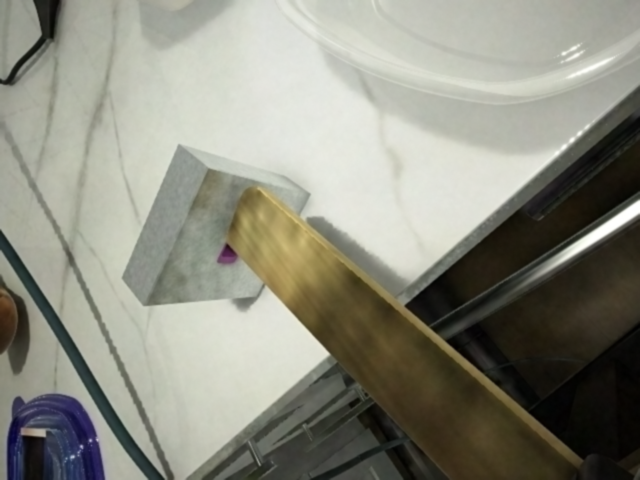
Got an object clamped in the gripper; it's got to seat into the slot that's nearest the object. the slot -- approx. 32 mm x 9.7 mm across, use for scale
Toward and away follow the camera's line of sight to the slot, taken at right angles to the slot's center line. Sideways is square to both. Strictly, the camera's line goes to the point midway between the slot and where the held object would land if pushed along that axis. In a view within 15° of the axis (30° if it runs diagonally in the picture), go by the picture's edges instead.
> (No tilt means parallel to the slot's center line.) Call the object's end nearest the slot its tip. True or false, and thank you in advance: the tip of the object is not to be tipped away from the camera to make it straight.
True

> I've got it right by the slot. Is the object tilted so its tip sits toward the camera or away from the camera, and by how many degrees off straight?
Tip away from the camera, 14°

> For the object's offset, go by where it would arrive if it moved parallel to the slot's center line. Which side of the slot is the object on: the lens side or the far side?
the lens side

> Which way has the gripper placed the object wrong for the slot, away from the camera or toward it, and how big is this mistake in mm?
Toward the camera, 17.9 mm.

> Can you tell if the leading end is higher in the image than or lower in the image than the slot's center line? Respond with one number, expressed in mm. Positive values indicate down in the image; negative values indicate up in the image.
-6.0

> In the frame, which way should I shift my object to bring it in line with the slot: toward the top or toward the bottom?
bottom

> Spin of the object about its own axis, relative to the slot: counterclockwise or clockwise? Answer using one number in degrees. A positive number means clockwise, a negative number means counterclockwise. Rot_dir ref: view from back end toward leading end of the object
-2

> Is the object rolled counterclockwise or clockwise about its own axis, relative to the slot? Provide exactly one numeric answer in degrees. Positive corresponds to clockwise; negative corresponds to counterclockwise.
-2
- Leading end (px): (240, 209)
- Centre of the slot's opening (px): (242, 228)
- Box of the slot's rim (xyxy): [220, 197, 264, 257]
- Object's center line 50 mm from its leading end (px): (301, 270)
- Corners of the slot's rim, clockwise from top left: (249, 197), (264, 200), (235, 257), (220, 256)
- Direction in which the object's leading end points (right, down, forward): [-0.55, -0.47, 0.69]
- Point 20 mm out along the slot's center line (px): (269, 251)
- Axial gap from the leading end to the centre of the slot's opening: 6.9 mm
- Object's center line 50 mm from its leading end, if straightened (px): (322, 277)
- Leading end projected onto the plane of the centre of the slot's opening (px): (231, 201)
